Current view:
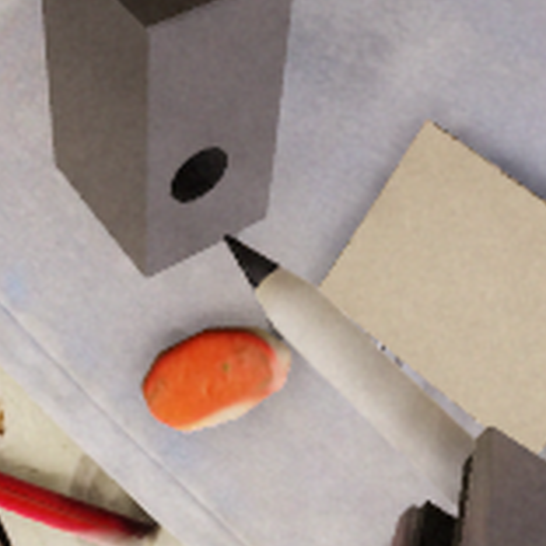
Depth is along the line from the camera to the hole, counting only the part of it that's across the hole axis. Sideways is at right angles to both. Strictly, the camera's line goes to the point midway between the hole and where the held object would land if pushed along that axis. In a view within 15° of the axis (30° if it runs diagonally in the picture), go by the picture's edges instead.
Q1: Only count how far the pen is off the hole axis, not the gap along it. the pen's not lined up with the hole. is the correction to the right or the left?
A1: to the right
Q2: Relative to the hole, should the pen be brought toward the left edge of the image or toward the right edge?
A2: It should be brought toward the right edge.
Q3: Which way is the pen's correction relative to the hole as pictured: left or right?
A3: Right
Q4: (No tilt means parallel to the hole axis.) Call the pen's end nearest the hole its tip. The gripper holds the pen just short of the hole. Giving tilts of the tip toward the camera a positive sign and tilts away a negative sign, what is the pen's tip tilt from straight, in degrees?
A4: +9°
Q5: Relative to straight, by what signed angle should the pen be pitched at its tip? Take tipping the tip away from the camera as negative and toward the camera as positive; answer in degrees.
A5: -9°
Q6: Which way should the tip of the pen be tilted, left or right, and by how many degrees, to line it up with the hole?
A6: Right, 2 degrees
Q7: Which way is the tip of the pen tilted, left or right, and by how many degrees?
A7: Left, 2 degrees
